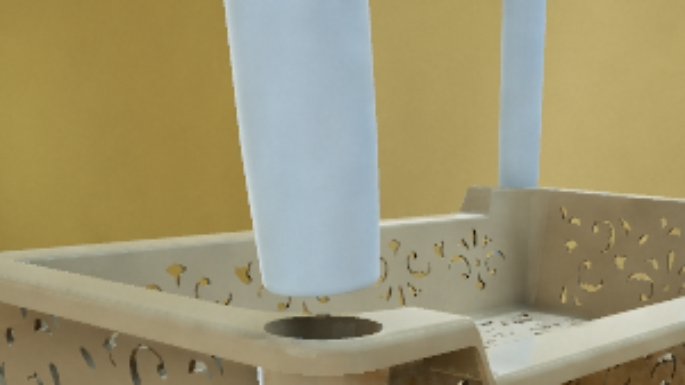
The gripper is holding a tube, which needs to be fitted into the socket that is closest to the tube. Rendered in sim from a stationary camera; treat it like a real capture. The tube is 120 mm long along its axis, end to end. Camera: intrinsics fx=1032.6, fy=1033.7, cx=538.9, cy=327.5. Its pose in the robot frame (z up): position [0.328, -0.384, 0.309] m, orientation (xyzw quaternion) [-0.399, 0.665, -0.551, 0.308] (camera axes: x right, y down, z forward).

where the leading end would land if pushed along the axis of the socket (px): (322, 333)
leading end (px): (322, 282)
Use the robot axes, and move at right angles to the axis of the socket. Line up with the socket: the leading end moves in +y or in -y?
-y
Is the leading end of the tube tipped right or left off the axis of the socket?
right
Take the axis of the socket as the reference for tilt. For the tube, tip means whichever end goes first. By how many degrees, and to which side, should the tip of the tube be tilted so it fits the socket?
4° to the left
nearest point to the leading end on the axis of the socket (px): (323, 277)
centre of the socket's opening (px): (324, 327)
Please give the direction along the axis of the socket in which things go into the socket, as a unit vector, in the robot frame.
[0.00, 0.00, -1.00]
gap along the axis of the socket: 7.0 mm
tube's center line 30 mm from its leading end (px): (301, 47)
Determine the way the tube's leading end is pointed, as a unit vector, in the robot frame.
[0.06, -0.10, -0.99]
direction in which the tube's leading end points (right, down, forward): [0.02, 0.95, 0.30]
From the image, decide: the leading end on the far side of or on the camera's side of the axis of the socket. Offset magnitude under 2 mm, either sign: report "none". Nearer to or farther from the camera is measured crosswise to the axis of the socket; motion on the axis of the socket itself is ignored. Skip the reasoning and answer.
camera's side
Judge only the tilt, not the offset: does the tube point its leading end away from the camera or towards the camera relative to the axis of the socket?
away
